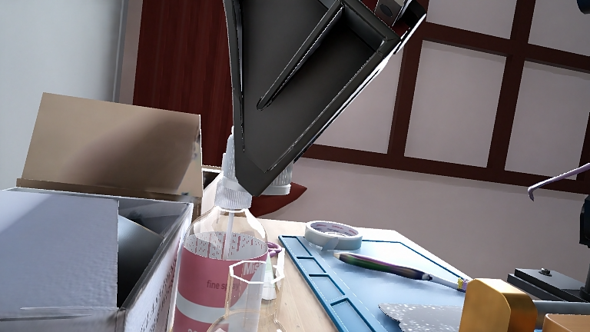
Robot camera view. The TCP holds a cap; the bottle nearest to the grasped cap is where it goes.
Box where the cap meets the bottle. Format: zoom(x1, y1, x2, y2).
zoom(150, 110, 340, 300)
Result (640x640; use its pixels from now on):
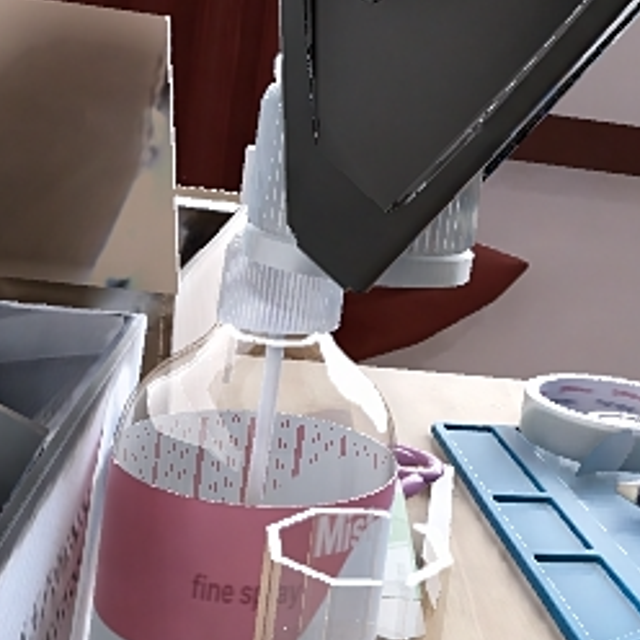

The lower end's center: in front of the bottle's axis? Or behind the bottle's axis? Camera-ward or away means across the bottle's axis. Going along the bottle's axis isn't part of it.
behind

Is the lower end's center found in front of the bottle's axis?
no

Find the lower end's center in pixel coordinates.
[356, 263]

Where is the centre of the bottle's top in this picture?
[358, 543]

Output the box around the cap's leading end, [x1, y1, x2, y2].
[242, 242, 468, 288]

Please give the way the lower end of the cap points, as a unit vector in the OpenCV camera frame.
[-0.14, 0.99, 0.07]

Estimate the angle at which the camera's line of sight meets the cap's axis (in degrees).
81

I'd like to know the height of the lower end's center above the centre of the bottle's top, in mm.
38.6

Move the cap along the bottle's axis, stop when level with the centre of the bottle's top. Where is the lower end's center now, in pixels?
[322, 530]

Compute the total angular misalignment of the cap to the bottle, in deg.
0
